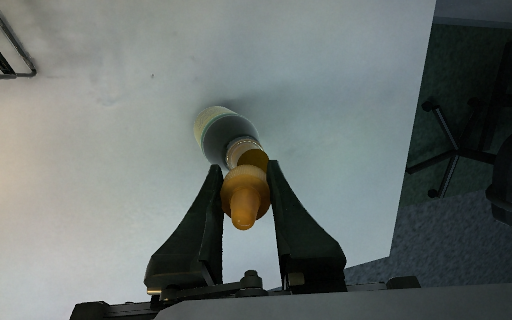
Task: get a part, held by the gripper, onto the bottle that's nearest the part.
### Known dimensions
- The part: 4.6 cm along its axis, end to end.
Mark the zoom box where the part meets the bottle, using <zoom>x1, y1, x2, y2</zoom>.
<zoom>150, 100, 310, 260</zoom>
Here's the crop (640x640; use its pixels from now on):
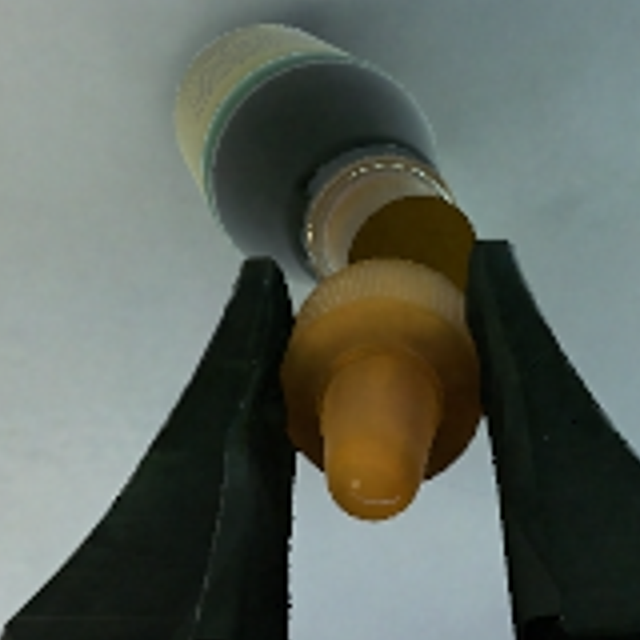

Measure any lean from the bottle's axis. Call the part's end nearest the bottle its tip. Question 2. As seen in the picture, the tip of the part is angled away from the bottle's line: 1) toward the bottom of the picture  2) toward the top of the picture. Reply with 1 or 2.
1

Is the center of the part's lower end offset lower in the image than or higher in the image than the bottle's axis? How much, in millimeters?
lower, 7 mm

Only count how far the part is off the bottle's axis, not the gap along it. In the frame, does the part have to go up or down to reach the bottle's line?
It has to go up in the frame.

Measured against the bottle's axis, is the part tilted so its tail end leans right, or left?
left

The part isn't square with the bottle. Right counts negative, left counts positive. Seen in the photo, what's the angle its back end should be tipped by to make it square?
-19°

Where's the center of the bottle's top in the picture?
[414, 262]

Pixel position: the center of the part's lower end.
[386, 349]

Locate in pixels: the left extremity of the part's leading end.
[290, 351]

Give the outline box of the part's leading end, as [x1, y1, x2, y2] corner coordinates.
[290, 257, 482, 437]

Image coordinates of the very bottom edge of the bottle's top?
[414, 328]

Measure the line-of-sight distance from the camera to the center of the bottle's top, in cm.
18.3 cm

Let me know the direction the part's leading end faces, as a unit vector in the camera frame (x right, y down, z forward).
[0.00, -0.26, 0.97]

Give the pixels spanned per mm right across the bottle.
5.3

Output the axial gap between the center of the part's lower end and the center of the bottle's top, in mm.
20 mm

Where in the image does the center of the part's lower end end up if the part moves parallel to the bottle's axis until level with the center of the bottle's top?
[354, 305]

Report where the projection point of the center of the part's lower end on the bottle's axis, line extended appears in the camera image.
[453, 301]
